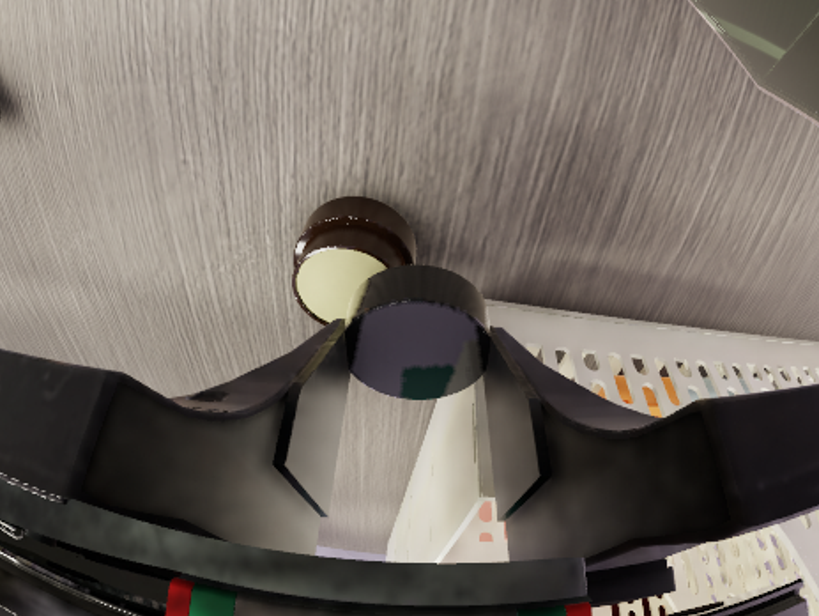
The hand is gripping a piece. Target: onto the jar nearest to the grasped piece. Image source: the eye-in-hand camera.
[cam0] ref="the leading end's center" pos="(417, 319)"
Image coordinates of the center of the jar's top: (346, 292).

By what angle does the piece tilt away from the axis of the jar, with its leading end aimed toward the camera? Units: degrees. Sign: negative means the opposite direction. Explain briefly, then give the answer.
If it were straight, the piece would be seen about 44° from end-on
It's seen about 45° from end-on
Its rear end leans 45 - 44 = 1° away from the camera, so its leading end points toward the camera
So: 1
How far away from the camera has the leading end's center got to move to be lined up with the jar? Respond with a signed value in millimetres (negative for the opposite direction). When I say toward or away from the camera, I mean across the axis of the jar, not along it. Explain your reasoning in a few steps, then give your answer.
Leading end at (417, 319), jar at (346, 292)
Gap along the axis ≈ 13.5 mm
Pushed straight on, it lands at (419, 292)
Its miss has a component of 12.4 px toward the camera
Scale that way ≈ 2.19 px/mm
Offset = 12.4 / 2.19 = 5.7 mm
So: 5.7
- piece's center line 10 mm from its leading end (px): (416, 342)
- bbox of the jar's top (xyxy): [291, 245, 403, 333]
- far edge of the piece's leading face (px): (407, 363)
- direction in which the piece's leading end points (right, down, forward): [0.00, -0.59, 0.81]
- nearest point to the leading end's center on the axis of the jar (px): (340, 319)
